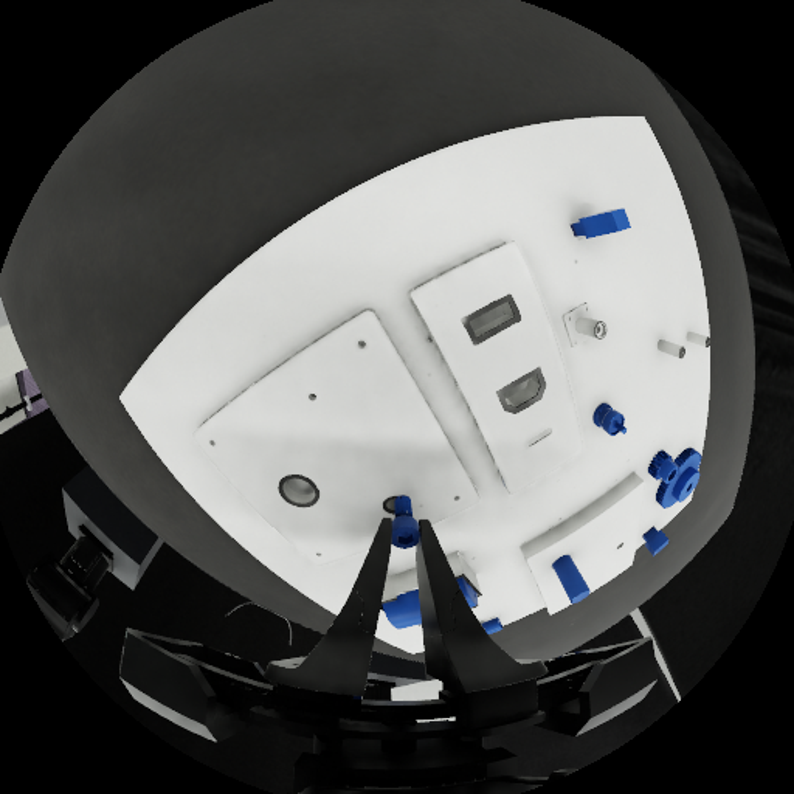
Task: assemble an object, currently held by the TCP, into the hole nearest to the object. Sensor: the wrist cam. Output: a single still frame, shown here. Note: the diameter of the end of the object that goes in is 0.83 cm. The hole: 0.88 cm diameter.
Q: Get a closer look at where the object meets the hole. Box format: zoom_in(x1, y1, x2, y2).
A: zoom_in(330, 440, 490, 600)
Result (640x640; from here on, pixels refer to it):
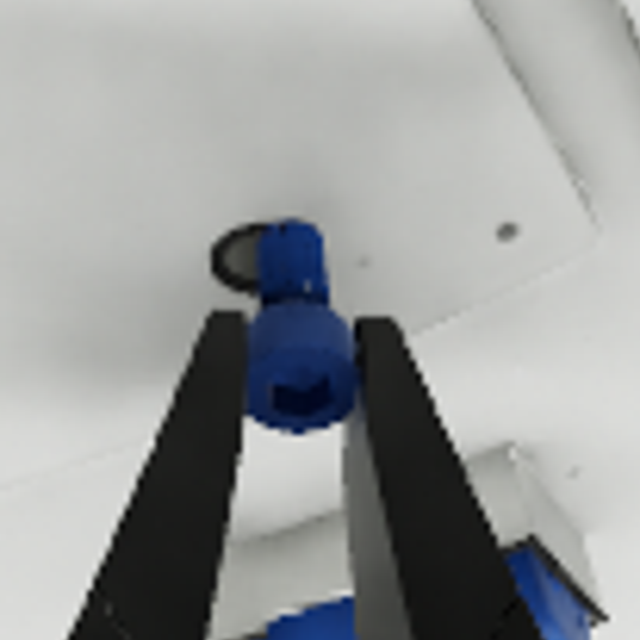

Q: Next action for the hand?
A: Tilt the object's tail end 8° to the far side, pivoting on its leading end. Shift the object 4.1 mm left and 3.2 mm to the far side. Then push it straight in.
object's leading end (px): [290, 243]
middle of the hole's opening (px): [259, 260]
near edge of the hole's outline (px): [256, 234]
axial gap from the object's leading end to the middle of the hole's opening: 0.8 mm
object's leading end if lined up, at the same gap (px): [259, 264]
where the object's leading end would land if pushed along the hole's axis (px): [289, 239]
